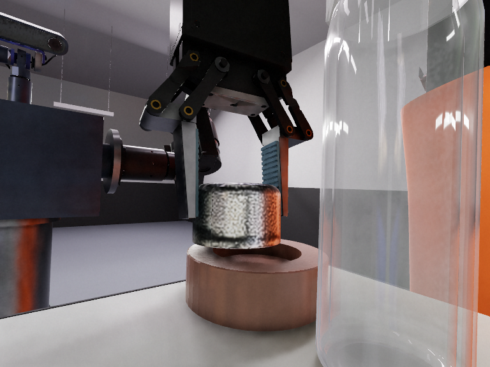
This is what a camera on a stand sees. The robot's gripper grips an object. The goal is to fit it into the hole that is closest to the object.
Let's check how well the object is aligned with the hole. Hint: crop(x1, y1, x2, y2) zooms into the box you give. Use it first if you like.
crop(110, 137, 340, 367)
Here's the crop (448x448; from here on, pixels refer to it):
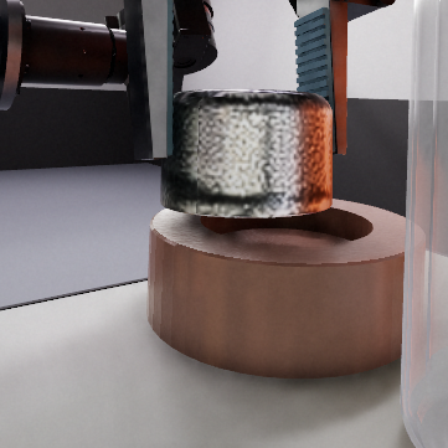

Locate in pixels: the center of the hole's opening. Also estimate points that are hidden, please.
[286, 219]

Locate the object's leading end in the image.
[246, 202]

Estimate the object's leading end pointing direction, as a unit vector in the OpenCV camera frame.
[-0.01, 1.00, -0.07]

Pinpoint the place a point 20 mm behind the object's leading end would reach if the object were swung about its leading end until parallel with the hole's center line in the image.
[248, 149]

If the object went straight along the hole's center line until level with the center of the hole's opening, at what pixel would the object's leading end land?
[245, 219]

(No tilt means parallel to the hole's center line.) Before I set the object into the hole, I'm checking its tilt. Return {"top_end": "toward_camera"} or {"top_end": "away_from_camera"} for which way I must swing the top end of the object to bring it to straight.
{"top_end": "toward_camera"}

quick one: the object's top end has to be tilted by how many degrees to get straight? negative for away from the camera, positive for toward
+3.3°

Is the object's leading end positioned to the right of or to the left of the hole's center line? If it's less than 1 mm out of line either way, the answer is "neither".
Left
